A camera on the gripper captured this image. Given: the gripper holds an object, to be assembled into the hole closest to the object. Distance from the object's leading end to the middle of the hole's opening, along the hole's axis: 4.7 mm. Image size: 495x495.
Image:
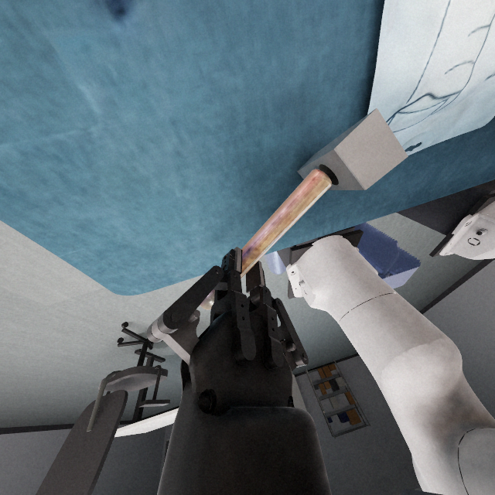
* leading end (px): [322, 176]
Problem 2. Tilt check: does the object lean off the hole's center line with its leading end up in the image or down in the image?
up
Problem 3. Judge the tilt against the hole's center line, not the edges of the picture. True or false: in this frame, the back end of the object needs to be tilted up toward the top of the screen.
True
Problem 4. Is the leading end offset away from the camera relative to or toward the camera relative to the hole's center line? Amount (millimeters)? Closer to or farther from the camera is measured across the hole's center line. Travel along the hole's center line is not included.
Can't tell exactly from this view: somewhere between 3.0 mm toward and 8.0 mm away. A closer look or another angle would help.
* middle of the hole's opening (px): [328, 174]
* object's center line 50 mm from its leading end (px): [286, 216]
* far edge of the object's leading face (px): [319, 179]
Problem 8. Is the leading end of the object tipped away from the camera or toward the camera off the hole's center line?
away
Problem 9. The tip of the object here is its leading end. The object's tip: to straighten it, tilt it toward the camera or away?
Toward, by 3°.
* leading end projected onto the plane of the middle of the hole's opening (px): [327, 173]
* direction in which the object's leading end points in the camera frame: [0.65, -0.71, -0.28]
